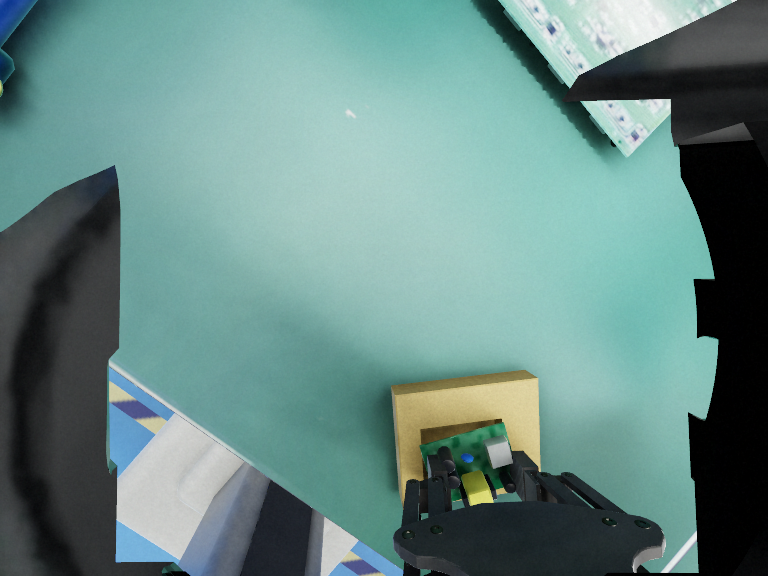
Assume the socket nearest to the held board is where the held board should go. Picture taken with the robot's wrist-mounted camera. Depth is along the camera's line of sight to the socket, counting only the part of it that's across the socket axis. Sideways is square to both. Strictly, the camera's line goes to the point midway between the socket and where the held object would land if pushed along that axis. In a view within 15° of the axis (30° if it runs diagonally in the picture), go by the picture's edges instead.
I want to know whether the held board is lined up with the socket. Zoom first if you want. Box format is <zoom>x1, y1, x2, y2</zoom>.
<zoom>380, 380, 570, 570</zoom>
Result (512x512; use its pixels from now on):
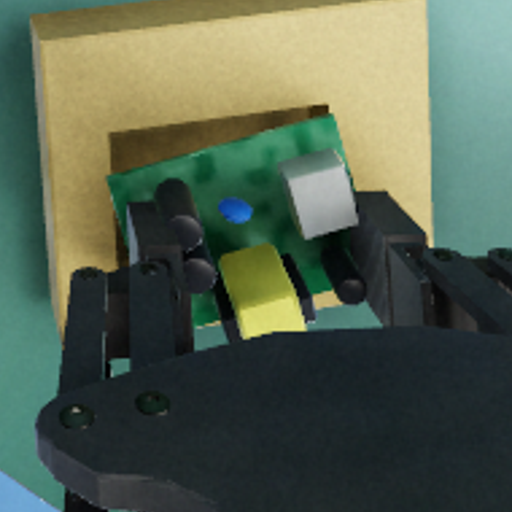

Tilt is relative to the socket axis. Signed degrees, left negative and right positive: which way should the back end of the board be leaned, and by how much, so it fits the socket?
+6°

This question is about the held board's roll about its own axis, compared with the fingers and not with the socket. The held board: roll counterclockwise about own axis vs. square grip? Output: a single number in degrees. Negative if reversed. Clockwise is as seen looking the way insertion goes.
13

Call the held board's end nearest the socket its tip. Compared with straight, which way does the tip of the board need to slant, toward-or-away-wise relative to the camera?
Toward the camera

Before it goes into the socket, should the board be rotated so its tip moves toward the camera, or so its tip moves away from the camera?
It should be rotated so its tip moves toward the camera.

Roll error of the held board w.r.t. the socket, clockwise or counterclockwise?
counterclockwise

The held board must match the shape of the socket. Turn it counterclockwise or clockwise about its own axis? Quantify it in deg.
clockwise, 12 deg
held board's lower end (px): [242, 224]
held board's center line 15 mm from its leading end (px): [261, 271]
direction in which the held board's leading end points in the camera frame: [0.01, -0.08, 1.00]
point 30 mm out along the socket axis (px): [280, 292]
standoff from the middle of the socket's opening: 9.4 mm
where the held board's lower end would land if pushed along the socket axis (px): [226, 198]
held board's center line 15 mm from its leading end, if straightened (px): [270, 272]
